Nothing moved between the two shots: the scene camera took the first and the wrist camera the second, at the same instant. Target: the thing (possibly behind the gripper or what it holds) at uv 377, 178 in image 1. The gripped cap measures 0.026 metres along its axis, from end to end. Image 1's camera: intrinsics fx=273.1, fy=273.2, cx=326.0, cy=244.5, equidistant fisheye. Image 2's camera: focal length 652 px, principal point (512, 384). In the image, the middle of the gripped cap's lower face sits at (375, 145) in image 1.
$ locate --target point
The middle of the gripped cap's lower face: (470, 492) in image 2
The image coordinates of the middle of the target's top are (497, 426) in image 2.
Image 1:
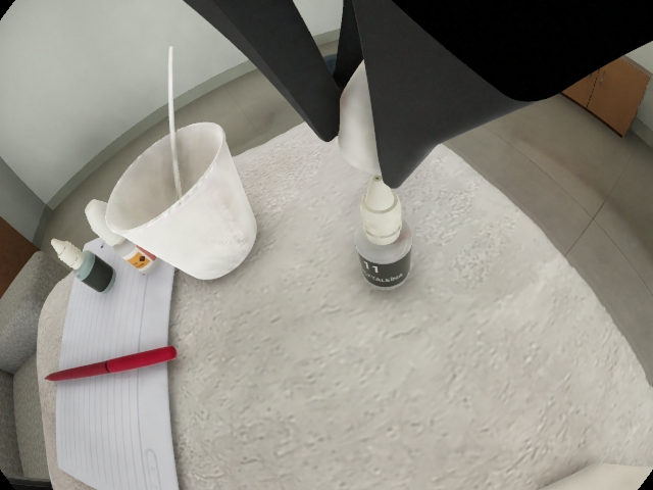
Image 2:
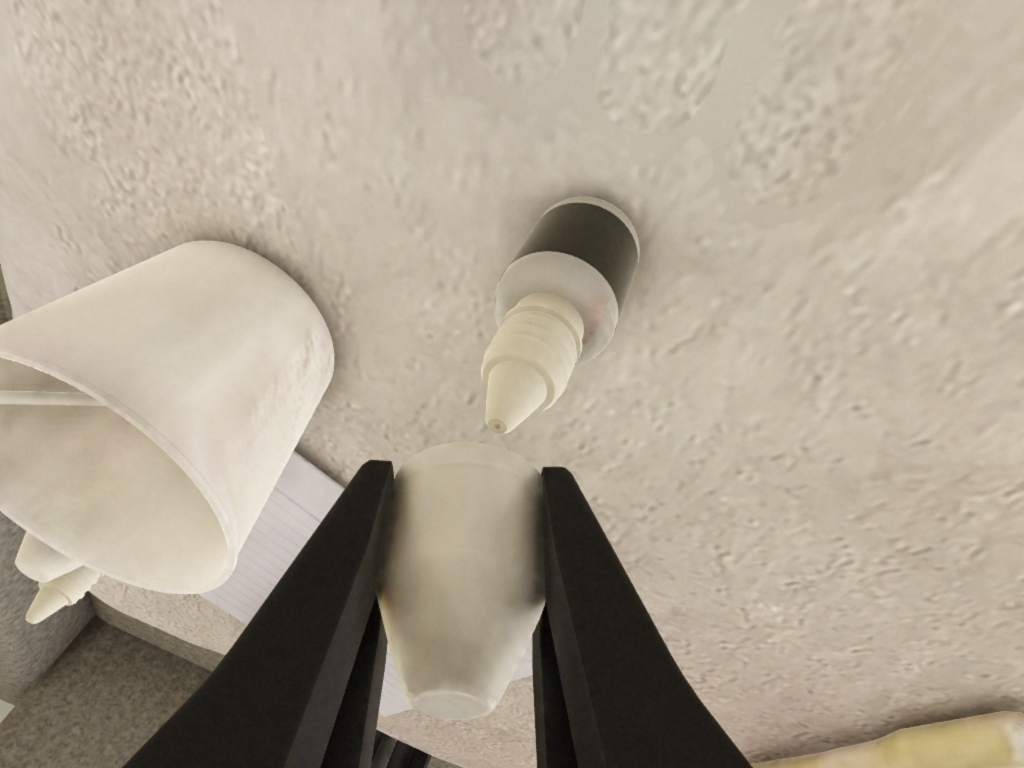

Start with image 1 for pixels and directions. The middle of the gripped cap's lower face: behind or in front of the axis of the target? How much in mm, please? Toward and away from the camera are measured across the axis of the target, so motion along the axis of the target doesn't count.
0 mm
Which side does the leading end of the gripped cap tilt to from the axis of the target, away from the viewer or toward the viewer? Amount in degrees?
away, 11°
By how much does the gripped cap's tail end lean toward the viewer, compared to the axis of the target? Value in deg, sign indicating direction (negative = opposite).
11
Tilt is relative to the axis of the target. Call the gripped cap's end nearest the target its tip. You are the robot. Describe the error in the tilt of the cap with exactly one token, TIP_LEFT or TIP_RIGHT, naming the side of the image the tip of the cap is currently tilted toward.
TIP_LEFT
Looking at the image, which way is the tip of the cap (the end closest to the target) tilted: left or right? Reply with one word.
left
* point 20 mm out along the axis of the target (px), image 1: (372, 120)
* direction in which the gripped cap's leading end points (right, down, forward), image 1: [0.03, 0.36, 0.93]
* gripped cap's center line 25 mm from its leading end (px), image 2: (451, 696)
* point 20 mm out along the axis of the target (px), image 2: (447, 538)
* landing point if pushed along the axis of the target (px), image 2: (499, 427)
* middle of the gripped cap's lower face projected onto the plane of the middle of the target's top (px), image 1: (378, 178)
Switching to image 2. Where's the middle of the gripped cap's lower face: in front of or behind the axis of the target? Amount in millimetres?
0 mm
